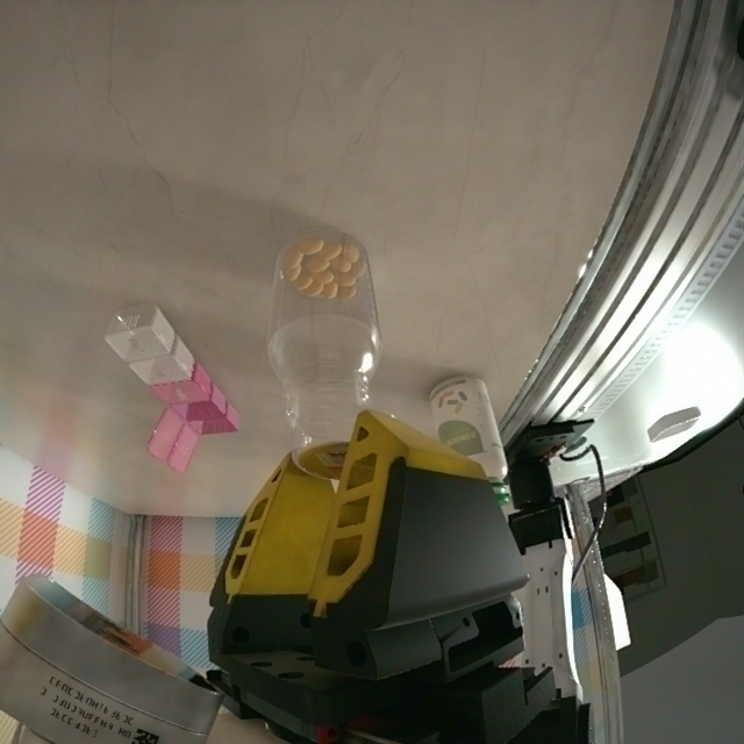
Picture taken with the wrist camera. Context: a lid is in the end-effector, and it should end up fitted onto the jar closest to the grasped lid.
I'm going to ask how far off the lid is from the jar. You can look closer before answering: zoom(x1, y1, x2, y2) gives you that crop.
zoom(260, 330, 460, 530)
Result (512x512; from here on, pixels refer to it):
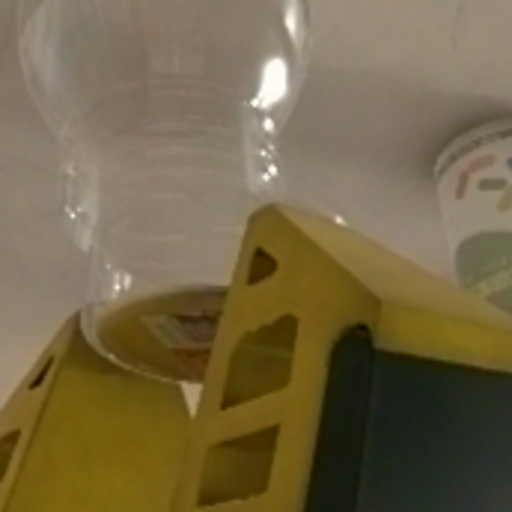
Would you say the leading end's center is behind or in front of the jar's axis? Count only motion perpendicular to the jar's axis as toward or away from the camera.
in front
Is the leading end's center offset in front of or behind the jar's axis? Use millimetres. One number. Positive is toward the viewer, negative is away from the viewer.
3.0
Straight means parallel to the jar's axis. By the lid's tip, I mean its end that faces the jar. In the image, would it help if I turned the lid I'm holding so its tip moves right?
No
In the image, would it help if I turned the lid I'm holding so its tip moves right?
No
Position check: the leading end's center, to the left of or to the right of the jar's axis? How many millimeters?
right, 7.8 mm
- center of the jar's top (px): (171, 224)
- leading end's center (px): (225, 249)
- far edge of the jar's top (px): (176, 269)
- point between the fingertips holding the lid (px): (196, 261)
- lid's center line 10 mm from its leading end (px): (221, 311)
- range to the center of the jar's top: 14.4 cm
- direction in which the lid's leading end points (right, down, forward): [0.03, -0.80, 0.59]
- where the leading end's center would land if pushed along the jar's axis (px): (222, 212)
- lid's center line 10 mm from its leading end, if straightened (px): (230, 312)
